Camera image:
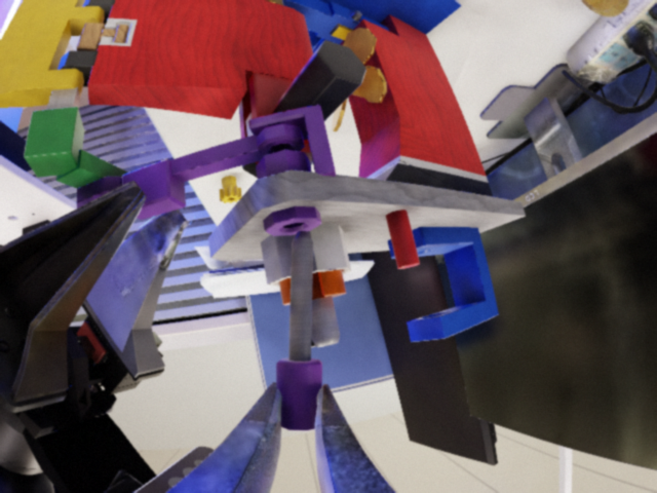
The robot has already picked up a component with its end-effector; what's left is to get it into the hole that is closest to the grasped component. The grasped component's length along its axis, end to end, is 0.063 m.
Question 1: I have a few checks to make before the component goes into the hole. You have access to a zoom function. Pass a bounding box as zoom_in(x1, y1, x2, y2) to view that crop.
zoom_in(220, 180, 350, 310)
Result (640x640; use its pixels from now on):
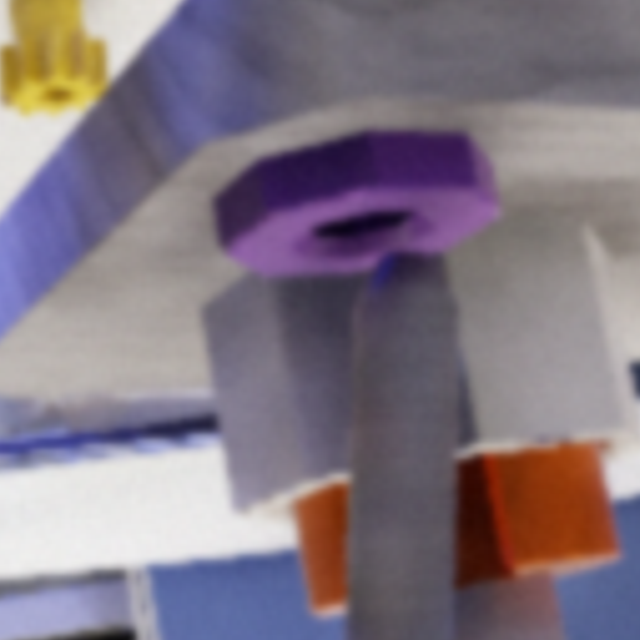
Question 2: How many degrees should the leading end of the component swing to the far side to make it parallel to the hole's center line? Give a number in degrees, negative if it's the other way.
0
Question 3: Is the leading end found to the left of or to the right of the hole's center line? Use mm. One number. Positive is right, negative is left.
2.8
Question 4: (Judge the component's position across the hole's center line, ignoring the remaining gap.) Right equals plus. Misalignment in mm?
2.8 mm
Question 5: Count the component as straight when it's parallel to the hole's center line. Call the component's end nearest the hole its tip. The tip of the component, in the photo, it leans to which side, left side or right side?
right
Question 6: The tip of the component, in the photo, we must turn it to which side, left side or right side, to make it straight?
left
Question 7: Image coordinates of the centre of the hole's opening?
(363, 235)
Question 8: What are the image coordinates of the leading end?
(409, 256)
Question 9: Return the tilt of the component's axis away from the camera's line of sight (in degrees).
75
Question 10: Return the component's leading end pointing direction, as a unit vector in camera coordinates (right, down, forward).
[0.01, -0.98, 0.21]
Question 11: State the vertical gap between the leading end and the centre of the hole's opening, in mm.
2.2
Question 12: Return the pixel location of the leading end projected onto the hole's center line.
(368, 266)
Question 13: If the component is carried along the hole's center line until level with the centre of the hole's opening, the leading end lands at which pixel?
(403, 225)
